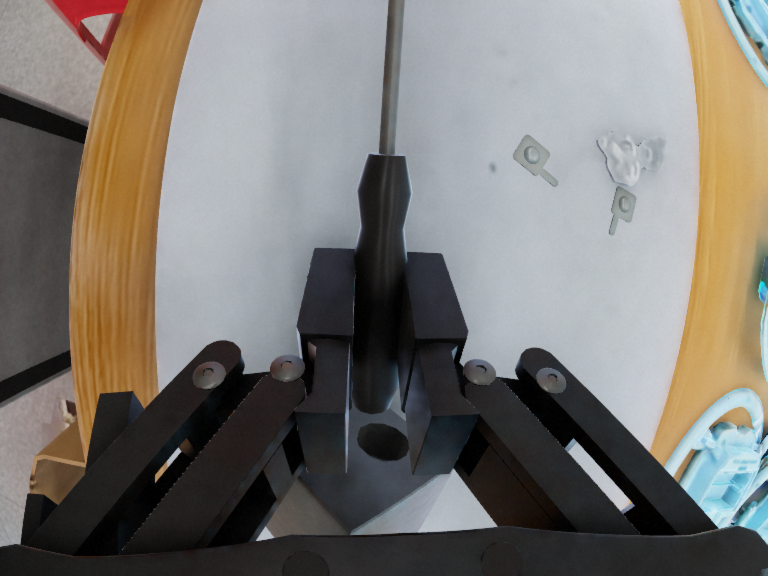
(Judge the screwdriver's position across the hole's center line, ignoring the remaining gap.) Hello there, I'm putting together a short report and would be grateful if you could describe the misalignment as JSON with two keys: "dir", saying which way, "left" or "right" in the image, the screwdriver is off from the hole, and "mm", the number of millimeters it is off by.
{"dir": "left", "mm": 5.0}
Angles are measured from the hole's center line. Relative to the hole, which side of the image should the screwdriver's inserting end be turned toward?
Left
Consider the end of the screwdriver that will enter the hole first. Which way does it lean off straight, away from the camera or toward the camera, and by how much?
Away from the camera, 7°
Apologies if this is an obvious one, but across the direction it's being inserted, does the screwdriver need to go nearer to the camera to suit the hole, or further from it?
further
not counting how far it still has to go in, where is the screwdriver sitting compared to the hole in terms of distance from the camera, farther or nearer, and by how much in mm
nearer, 2.6 mm
